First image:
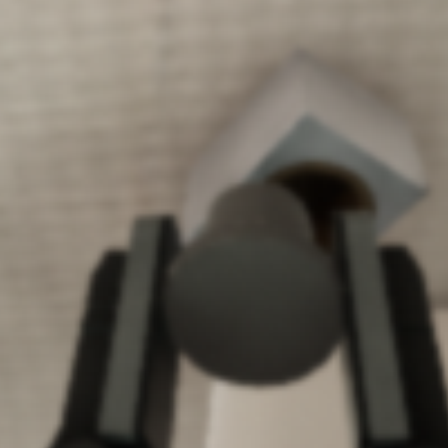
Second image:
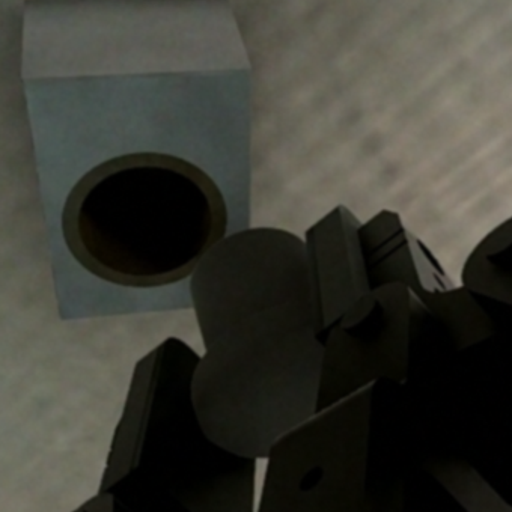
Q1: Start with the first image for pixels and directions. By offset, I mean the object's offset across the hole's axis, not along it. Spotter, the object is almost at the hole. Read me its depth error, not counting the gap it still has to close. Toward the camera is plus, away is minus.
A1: +10.6 mm
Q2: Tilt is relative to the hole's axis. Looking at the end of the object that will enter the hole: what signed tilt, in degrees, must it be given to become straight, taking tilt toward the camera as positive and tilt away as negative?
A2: 8.7°
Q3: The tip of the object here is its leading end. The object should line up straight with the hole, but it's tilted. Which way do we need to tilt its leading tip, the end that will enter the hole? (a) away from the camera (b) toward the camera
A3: b
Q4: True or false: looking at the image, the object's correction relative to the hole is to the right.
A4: True
